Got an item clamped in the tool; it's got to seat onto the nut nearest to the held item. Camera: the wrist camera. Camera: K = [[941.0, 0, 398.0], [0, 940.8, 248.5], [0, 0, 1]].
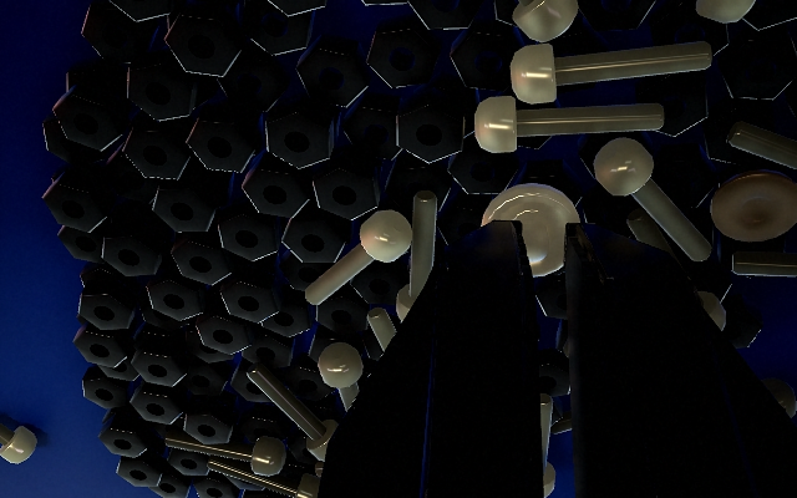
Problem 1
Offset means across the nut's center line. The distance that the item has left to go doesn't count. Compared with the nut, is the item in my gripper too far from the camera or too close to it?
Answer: It's too far from the camera.
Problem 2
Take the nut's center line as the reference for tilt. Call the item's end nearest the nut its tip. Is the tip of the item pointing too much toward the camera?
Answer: No
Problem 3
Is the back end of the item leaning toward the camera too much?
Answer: Yes
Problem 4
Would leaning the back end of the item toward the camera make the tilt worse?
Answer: Yes
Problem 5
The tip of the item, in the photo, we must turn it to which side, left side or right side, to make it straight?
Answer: right
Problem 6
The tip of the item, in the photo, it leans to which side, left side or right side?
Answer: left
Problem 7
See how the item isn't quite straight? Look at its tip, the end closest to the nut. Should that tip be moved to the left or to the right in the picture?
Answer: Right
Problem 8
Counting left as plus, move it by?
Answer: -1.8 mm
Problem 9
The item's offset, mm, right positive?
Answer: -1.8 mm
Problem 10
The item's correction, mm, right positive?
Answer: 1.8 mm
